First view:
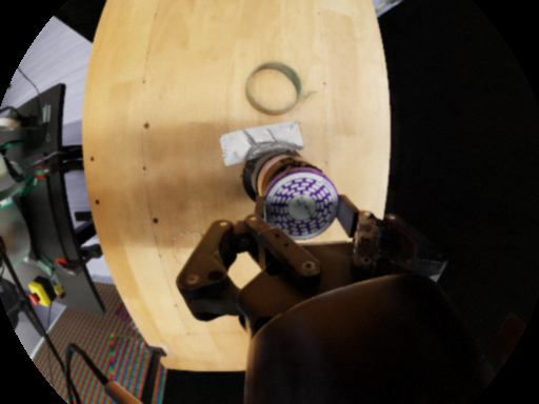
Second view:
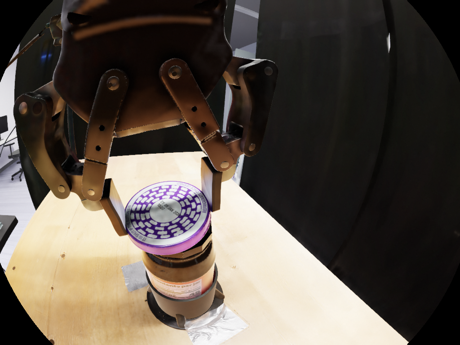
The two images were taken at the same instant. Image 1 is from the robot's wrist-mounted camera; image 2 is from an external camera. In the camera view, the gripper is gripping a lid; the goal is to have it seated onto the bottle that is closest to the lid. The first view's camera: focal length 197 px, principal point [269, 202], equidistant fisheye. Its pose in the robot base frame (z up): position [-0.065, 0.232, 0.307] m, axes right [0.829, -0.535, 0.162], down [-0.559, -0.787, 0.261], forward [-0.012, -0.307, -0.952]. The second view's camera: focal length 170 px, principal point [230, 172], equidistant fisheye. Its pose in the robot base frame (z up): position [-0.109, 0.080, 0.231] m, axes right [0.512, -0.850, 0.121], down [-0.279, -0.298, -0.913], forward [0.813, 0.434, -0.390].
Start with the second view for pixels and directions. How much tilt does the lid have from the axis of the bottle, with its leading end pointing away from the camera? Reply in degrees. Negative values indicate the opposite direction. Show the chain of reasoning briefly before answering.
Leading end at [167, 216]
10 mm back along its center line: [164, 207]
If it were straight, that would be at [166, 205]
The difference has a component of 1.4 px towards the camera
At about 0.79 px/mm, that's 1.4 / 0.79 = 1.8 mm
Its tail end leans asin(1.8 / 10) = 10° that way, so its leading end points away from the camera
So: +10

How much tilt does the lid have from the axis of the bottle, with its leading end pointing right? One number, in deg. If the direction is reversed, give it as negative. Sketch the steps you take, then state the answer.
Leading end at [167, 216]
10 mm back along its center line: [164, 207]
If it were straight, that would be at [166, 205]
The difference has a component of 1.6 px left
At about 1.35 px/mm, that's 1.6 / 1.35 = 1.2 mm
Its tail end leans asin(1.2 / 10) = 7° that way, so its leading end points right
So: +7

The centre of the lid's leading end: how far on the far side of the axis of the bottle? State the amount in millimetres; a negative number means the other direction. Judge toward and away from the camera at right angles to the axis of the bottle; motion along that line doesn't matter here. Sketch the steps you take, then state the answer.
The second view: leading end at [167, 216], bottle at [176, 224]
The first view: leading end at [300, 204], bottle at [303, 196]
Let g be the gap along the axis, d the offset away from the second view's camera, and s the offset to the right in the second view
s ≈ -6.8 mm
In the second view it looks 6.8 mm out along the axis: 0.75 g + 0.66 d + 0.02 s = 6.8
In the first view it looks 7.2 mm across the axis (down is positive): -0.88 d - 0.48 s = 7.2
Solving: g = 13.2 mm, d = -4.5 mm
So: -4.5
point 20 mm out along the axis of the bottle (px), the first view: [311, 201]
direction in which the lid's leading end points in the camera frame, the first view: [-0.02, -0.41, 0.91]
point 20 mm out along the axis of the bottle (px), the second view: [175, 205]
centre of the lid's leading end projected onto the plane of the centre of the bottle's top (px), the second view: [168, 228]
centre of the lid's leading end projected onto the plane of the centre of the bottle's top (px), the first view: [296, 200]

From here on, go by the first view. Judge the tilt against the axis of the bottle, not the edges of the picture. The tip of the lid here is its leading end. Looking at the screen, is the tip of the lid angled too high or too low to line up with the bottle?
Too high
